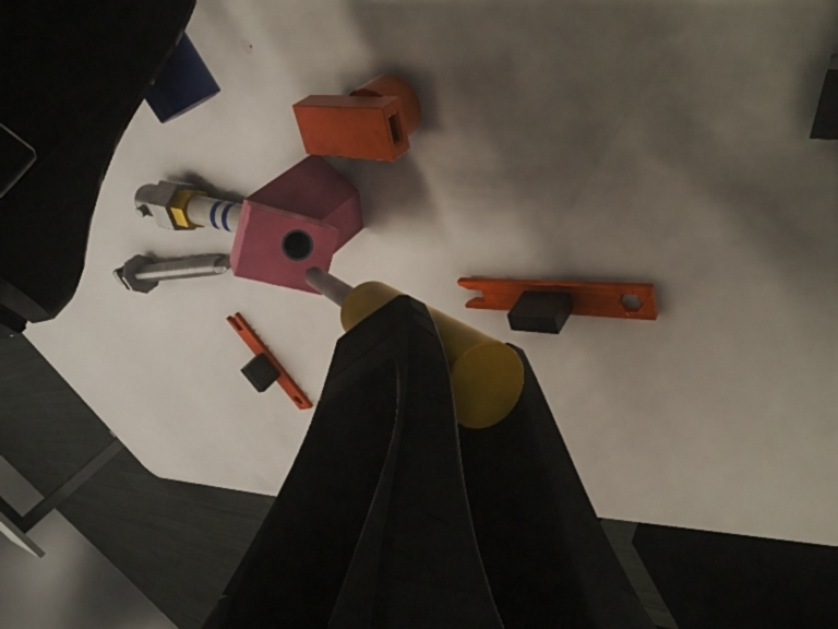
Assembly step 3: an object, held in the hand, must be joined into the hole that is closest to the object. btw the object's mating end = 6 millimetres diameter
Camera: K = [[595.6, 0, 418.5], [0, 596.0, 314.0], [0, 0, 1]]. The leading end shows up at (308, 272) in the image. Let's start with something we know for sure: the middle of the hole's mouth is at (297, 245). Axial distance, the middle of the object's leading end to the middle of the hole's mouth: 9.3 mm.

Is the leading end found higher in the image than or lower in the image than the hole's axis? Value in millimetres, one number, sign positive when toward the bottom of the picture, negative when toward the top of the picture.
+7.3
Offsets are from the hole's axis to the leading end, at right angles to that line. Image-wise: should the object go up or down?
Up
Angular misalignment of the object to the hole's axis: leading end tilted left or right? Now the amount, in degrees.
left, 7°
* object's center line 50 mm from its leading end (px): (369, 311)
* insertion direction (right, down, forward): [-0.33, -0.25, 0.91]
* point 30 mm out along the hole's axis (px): (313, 261)
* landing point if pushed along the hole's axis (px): (304, 267)
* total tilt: 7°
